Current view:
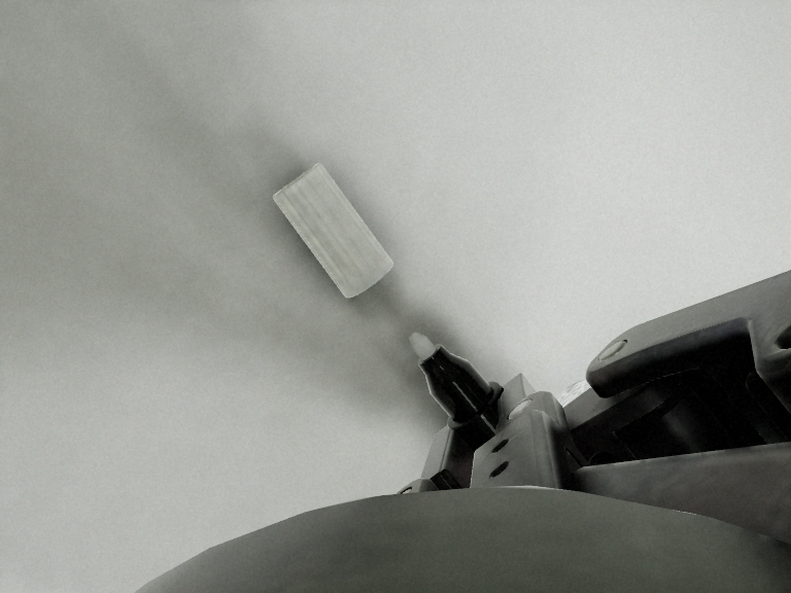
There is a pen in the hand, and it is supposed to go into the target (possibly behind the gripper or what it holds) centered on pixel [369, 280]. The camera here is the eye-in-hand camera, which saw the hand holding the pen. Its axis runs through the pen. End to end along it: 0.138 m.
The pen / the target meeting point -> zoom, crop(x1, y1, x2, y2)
crop(350, 190, 590, 430)
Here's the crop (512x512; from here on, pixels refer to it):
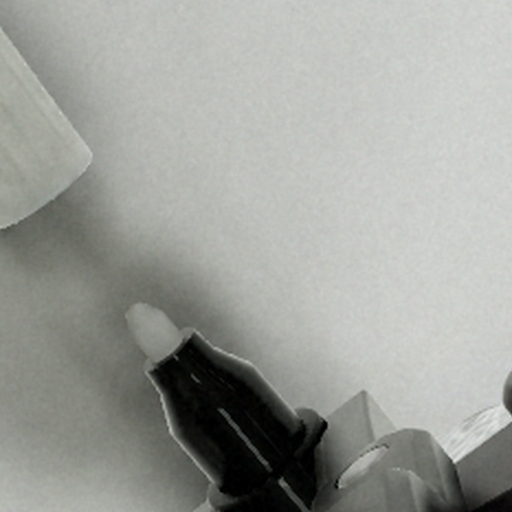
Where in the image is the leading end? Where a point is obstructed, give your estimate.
(130, 305)
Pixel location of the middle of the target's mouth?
(42, 192)
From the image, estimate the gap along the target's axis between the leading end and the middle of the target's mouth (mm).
12.8 mm
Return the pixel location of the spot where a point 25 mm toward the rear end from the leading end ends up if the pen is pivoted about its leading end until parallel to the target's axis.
(266, 490)
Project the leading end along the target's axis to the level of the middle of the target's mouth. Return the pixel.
(57, 205)
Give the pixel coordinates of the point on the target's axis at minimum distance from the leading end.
(111, 286)
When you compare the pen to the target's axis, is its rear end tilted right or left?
right
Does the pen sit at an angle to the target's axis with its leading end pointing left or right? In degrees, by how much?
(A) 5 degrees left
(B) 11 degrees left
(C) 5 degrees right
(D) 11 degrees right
A
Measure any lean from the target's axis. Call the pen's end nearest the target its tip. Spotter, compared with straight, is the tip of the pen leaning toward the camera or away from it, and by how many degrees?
Away from the camera, 3°
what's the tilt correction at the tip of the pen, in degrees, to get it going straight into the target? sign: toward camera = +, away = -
+3°
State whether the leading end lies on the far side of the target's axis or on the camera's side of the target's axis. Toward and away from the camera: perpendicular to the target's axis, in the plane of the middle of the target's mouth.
camera's side
